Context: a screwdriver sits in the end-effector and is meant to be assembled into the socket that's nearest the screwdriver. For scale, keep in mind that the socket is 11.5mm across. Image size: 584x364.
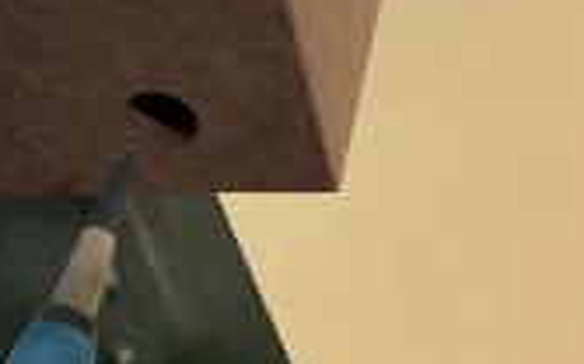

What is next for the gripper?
Tilt the screwdriver's rear end 6° farther from the camera, pivoting on its leading end. Move the screwdriver 2.7 mm right and 2.9 mm farther from the camera. Then guide it straight in.
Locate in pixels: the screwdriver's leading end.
(130, 152)
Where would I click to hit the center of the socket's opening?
(160, 119)
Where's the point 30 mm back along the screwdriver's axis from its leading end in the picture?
(67, 323)
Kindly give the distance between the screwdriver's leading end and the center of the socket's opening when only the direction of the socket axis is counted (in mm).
9.2 mm
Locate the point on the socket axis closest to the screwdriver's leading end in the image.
(144, 169)
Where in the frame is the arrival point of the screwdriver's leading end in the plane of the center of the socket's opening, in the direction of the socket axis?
(146, 101)
